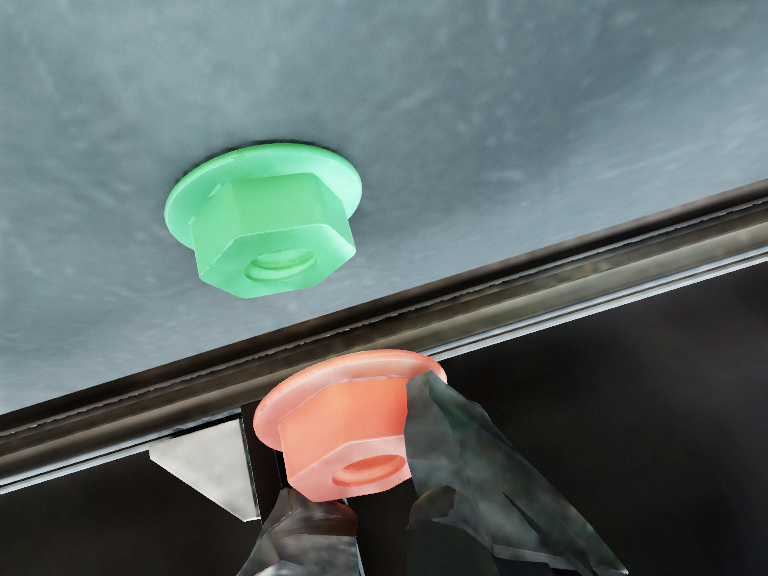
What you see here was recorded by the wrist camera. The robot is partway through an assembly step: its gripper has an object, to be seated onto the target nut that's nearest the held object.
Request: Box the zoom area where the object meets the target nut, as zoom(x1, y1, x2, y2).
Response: zoom(170, 130, 540, 500)
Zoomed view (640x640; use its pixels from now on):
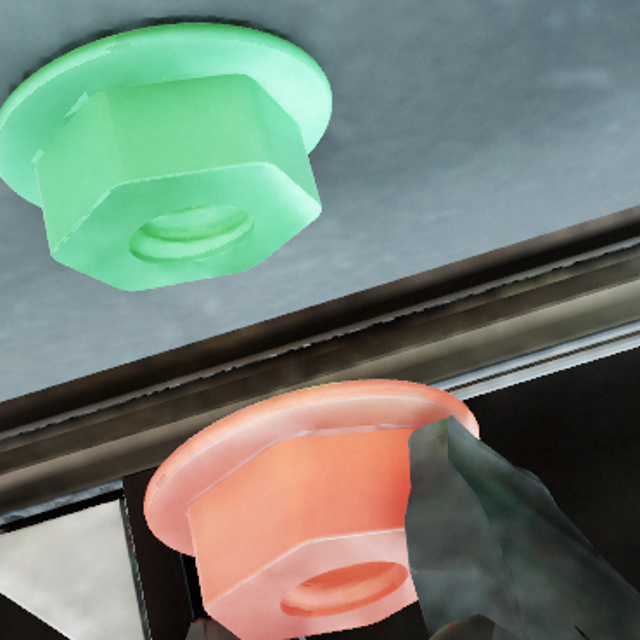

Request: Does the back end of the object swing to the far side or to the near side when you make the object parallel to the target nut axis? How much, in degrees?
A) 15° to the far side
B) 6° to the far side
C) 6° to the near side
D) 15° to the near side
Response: A

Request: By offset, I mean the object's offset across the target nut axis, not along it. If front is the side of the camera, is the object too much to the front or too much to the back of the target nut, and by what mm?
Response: Too much to the back, 11.7 mm.

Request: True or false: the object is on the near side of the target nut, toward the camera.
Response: False

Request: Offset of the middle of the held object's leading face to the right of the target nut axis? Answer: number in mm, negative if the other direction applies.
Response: 6.2

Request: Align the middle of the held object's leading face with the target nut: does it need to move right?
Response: No
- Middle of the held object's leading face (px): (314, 470)
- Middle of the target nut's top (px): (192, 236)
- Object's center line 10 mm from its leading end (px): (337, 562)
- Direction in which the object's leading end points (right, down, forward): [-0.26, -0.77, 0.58]
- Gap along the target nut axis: 23.1 mm
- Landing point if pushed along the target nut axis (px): (262, 267)
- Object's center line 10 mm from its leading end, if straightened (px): (339, 568)
